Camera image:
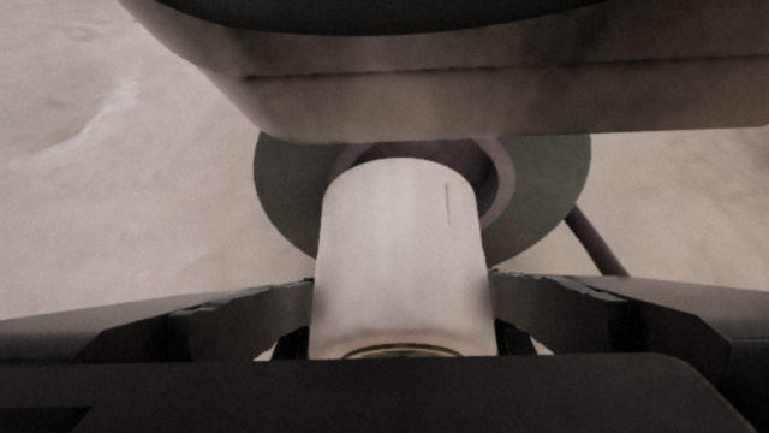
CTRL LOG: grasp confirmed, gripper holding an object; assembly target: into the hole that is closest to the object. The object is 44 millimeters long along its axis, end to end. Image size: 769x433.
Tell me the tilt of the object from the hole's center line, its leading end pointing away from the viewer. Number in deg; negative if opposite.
-7
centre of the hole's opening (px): x=420, y=193
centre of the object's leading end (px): x=398, y=205
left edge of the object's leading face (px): x=324, y=208
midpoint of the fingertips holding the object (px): x=400, y=299
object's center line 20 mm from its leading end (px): x=400, y=270
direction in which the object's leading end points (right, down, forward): [0.00, -0.83, 0.55]
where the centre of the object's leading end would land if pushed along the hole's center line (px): x=398, y=194
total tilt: 8°
